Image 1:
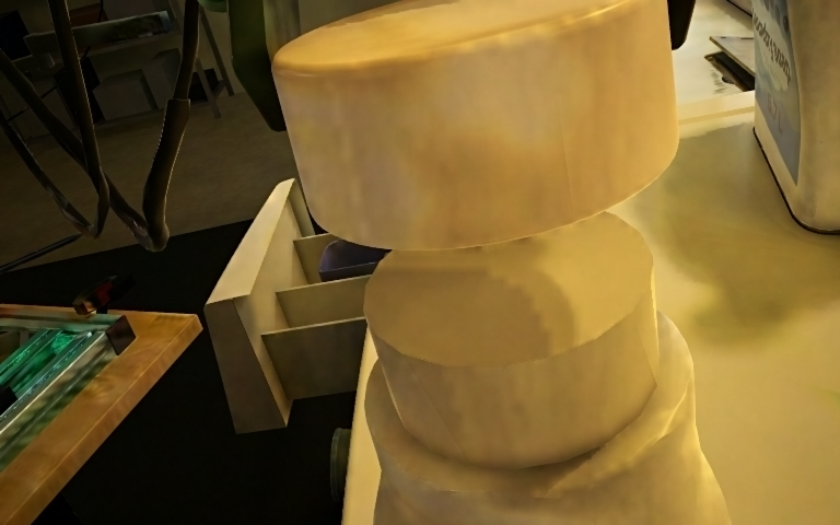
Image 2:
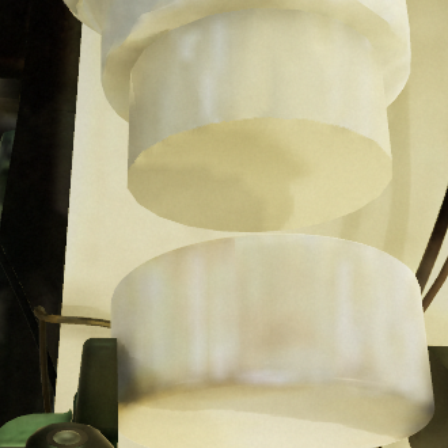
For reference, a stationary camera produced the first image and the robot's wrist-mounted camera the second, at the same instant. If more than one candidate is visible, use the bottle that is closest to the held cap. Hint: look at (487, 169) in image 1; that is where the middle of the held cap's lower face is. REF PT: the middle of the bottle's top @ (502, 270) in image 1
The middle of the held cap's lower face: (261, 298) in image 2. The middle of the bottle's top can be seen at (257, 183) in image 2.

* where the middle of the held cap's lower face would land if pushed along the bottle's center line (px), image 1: (509, 283)
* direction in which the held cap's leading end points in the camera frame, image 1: [0.21, 0.87, 0.44]
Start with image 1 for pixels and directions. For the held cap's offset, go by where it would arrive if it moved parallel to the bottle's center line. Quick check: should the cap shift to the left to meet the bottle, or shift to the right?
It should shift to the left.
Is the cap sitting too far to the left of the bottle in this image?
No
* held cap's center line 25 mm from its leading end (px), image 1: (460, 19)
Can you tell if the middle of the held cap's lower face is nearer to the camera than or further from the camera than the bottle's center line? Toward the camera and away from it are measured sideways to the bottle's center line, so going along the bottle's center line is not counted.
nearer
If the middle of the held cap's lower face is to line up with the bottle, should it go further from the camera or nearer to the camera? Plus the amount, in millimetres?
further, 5 mm
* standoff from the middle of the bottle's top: 24 mm
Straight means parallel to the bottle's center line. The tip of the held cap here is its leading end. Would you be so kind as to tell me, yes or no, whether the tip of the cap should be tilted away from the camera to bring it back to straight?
Yes
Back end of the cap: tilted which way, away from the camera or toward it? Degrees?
Away from the camera, 5°
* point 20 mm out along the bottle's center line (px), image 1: (485, 178)
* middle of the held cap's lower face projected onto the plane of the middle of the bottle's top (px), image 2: (256, 193)
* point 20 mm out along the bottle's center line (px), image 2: (261, 273)
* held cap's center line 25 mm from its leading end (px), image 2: (268, 419)
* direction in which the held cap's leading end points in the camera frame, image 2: [0.01, -0.88, 0.47]
